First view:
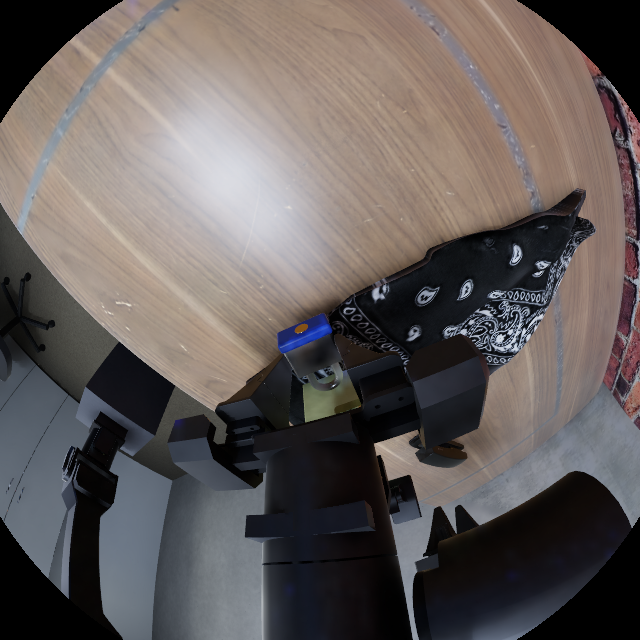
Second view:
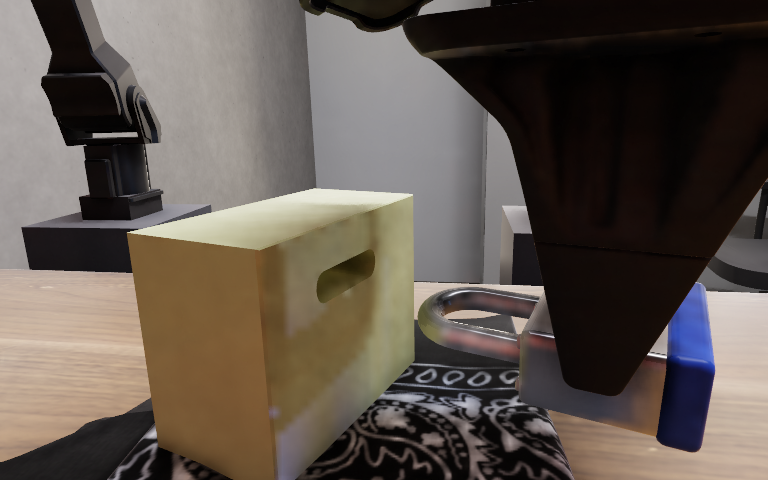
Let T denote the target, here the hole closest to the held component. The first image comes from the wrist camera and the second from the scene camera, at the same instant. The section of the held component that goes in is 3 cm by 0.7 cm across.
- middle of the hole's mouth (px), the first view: (350, 405)
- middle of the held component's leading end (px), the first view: (331, 388)
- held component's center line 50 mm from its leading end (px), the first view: (311, 348)
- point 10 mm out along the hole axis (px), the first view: (347, 399)
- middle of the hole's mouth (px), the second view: (348, 274)
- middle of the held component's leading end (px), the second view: (421, 307)
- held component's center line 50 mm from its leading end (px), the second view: (607, 341)
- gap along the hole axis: 18.5 mm
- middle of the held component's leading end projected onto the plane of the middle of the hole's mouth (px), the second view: (366, 298)
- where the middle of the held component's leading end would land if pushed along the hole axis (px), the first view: (338, 400)
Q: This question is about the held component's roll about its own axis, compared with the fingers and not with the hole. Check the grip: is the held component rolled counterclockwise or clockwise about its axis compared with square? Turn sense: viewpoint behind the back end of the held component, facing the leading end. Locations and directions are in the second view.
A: counterclockwise
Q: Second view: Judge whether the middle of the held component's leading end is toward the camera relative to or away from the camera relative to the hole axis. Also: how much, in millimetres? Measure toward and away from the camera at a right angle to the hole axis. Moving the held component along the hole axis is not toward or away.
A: away, 13.3 mm
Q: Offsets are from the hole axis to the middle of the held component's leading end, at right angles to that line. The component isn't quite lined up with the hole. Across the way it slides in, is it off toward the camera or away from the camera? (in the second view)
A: away
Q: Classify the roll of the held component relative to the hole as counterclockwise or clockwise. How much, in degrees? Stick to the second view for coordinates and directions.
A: counterclockwise, 5.7°
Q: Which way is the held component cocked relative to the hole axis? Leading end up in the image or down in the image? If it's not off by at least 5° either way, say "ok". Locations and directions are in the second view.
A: ok
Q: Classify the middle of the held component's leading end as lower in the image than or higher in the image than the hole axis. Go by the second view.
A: lower
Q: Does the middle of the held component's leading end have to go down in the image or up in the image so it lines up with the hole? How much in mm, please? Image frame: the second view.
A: up, 6.1 mm
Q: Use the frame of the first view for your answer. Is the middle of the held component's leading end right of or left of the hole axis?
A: left
